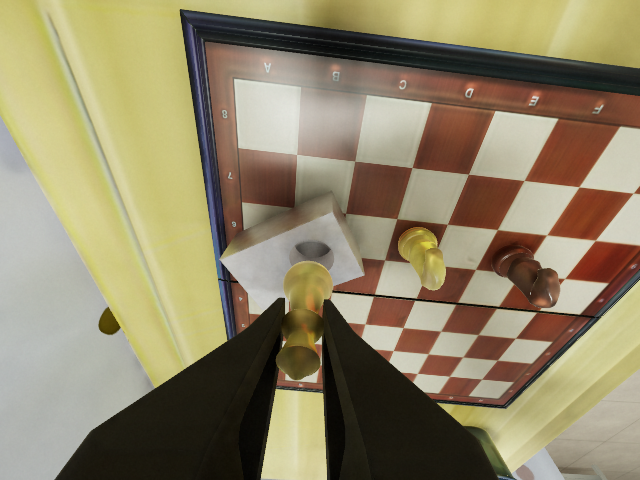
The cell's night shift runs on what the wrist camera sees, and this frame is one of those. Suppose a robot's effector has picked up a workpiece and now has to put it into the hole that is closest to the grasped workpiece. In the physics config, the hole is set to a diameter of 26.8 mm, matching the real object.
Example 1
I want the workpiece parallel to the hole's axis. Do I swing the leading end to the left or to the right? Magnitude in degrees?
0.7° left

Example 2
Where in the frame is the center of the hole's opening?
(311, 258)

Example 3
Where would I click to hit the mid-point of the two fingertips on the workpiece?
(304, 309)

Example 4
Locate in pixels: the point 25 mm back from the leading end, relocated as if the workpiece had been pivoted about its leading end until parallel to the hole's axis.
(304, 316)

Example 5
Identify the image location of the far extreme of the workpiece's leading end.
(306, 298)

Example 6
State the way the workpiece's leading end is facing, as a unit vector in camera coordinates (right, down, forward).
[0.03, -0.42, 0.91]

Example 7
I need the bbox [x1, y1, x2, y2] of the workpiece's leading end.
[285, 260, 331, 298]

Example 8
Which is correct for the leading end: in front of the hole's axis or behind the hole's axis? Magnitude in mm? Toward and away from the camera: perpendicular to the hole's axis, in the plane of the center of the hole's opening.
1.7 mm behind

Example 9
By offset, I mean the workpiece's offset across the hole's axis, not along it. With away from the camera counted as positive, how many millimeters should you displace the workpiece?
-1.7 mm

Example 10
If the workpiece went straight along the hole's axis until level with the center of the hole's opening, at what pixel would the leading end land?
(310, 261)

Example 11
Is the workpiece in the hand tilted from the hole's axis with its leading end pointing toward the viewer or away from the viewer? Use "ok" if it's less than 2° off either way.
Away

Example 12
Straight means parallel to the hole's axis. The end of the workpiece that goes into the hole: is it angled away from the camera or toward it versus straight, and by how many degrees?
Away from the camera, 5.9°

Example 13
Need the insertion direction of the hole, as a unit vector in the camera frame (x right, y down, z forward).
[0.03, -0.52, 0.86]

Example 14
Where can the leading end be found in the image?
(308, 279)
